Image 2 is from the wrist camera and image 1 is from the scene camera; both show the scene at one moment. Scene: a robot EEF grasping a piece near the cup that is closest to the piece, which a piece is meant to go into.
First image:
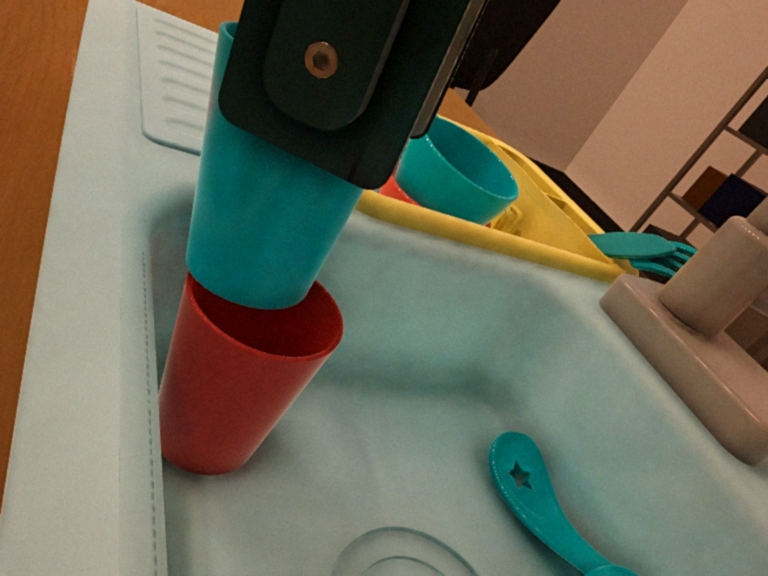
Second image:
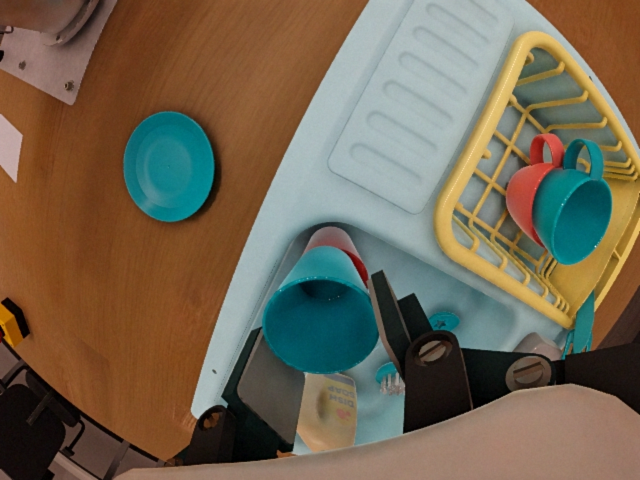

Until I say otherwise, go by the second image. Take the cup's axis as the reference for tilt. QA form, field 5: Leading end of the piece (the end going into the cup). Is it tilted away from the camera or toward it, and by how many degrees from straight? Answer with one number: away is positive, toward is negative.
5.4°

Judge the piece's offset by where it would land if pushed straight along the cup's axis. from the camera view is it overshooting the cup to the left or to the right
to the left

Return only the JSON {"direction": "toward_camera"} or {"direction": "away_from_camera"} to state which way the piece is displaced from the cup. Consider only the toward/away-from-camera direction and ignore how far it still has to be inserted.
{"direction": "toward_camera"}
